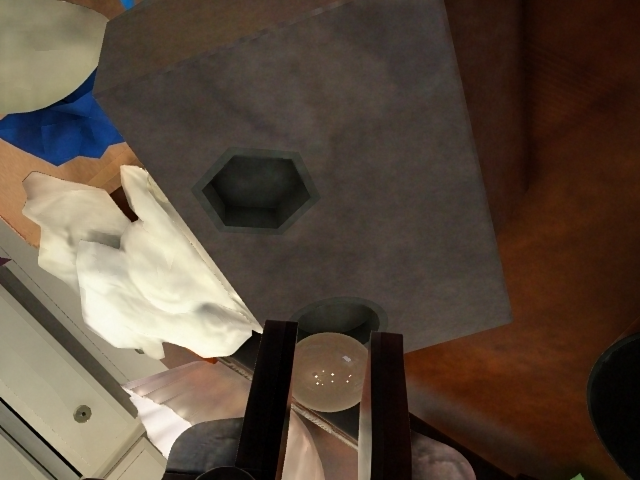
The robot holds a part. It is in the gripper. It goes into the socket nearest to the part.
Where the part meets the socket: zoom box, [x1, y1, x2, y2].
[190, 200, 430, 440]
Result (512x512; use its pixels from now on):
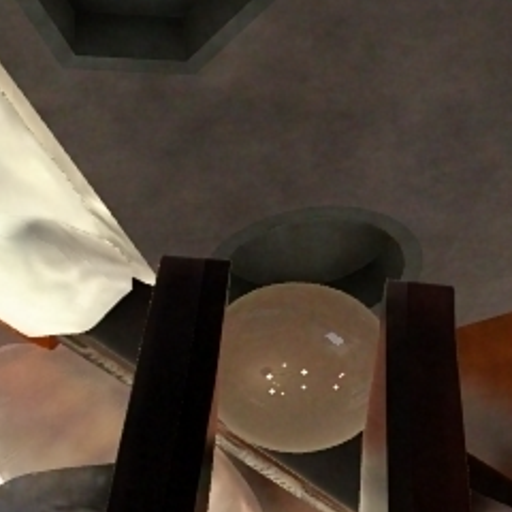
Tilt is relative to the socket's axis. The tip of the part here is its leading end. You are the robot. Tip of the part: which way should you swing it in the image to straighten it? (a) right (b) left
b
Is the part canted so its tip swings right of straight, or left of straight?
Right
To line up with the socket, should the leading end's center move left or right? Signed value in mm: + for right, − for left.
2.5
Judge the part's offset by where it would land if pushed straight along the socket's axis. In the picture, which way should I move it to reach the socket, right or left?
right
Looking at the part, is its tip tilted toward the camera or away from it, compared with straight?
away
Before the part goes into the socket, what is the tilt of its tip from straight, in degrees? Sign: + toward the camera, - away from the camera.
-17°
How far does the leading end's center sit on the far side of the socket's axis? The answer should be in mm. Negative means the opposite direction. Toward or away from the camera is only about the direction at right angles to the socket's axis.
-9.0
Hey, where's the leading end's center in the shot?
(298, 340)
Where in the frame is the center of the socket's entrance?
(311, 275)
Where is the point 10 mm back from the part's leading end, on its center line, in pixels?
(294, 409)
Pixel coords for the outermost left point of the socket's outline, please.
(218, 290)
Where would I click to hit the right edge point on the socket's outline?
(405, 261)
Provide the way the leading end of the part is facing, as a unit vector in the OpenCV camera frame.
[0.05, -0.51, 0.86]
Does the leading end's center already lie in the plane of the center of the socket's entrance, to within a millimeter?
no
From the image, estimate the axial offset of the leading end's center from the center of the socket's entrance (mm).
14.2 mm
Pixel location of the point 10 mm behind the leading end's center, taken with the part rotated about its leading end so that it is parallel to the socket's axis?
(310, 426)
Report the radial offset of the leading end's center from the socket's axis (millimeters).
9.3 mm
